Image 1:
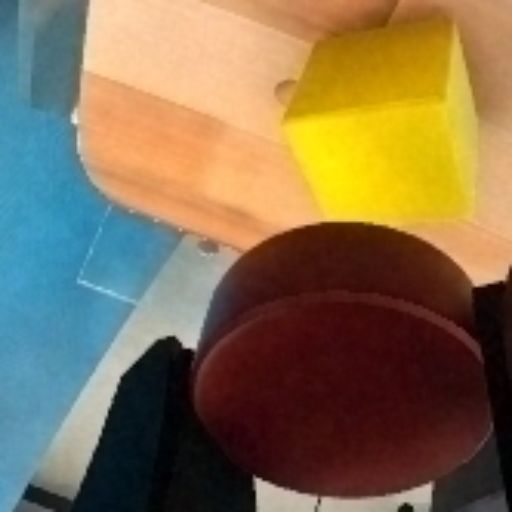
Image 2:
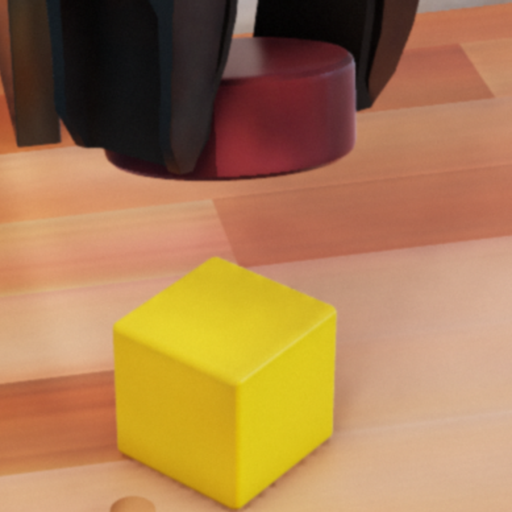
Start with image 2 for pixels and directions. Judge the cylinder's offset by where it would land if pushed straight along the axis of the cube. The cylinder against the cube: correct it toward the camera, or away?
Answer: away
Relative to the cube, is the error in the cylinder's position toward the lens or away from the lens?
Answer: Toward the lens
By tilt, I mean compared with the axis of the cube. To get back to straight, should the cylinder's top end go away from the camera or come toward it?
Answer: Toward
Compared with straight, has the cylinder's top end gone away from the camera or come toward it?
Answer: Away
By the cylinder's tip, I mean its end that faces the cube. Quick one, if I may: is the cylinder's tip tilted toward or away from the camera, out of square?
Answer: Toward
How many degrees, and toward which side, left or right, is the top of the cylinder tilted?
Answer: 2 degrees, left
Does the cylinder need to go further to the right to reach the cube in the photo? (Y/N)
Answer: N
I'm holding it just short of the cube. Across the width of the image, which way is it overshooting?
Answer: To the right.
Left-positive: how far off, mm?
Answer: -1.1 mm
